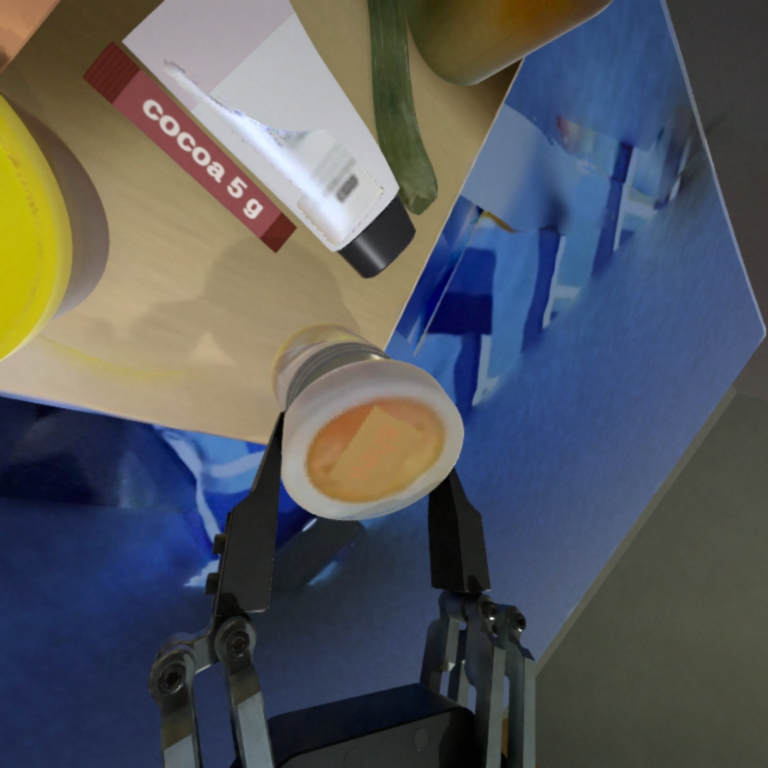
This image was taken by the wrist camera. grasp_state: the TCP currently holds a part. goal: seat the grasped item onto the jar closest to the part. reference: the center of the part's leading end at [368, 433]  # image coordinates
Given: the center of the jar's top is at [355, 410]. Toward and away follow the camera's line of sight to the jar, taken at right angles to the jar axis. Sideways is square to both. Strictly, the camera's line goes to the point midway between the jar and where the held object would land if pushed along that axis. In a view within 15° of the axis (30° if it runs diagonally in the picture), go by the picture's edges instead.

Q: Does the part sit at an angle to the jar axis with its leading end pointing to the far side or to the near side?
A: Near side
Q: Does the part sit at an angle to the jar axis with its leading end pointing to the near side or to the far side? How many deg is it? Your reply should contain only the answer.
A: Near side, 3°
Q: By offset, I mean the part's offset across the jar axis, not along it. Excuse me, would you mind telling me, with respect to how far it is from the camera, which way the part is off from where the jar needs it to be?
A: Too near the camera
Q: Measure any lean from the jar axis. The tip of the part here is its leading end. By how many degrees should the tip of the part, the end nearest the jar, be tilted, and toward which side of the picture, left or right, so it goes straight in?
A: 14° to the left
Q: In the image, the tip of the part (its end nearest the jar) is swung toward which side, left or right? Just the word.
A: right
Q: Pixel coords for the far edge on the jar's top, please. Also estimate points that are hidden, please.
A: [384, 447]
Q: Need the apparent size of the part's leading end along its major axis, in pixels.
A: 173 px
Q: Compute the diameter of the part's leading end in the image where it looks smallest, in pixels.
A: 126 px
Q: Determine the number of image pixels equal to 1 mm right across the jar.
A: 2.1
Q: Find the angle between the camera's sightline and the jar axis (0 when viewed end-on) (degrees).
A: 34°
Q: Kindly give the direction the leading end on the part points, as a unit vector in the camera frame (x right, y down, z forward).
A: [-0.27, -0.54, 0.80]
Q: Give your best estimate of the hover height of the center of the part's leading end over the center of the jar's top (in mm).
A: 29 mm
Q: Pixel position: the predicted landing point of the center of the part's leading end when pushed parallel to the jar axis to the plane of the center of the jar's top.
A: [344, 403]
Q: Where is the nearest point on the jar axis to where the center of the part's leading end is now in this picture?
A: [380, 441]
